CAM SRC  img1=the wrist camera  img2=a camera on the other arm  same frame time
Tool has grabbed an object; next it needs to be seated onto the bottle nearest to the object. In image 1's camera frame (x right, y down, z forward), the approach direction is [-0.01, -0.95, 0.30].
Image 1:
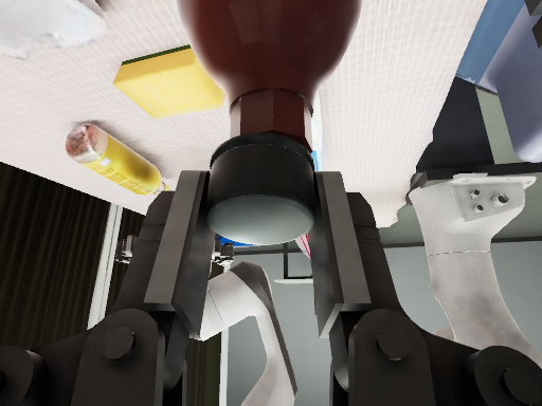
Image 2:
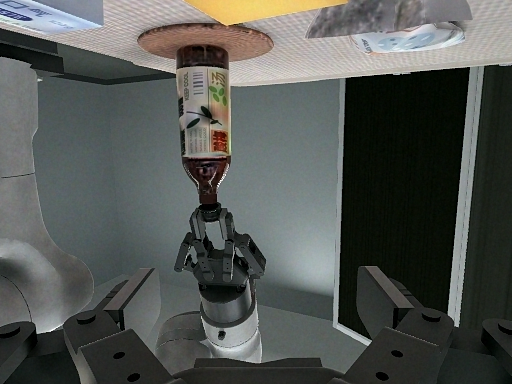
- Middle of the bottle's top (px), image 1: [271, 151]
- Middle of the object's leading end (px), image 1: [262, 169]
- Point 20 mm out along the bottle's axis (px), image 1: [272, 219]
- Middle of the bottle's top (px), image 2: [208, 202]
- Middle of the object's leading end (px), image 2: [209, 206]
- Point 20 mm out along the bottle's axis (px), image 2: [208, 217]
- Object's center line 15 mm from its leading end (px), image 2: [211, 216]
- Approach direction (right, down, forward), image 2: [-0.01, -0.99, -0.17]
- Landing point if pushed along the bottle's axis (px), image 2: [209, 202]
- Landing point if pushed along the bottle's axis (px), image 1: [262, 154]

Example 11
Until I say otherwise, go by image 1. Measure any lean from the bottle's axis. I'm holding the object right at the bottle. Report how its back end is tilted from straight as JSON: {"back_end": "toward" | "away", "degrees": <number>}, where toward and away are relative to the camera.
{"back_end": "toward", "degrees": 13}

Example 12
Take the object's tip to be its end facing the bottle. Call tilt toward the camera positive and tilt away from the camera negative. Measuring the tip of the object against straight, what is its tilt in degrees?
-13°

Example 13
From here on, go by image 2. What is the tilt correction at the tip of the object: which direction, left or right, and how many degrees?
Right, 5°

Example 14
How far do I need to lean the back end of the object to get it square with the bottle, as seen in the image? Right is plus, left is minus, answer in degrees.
-5°
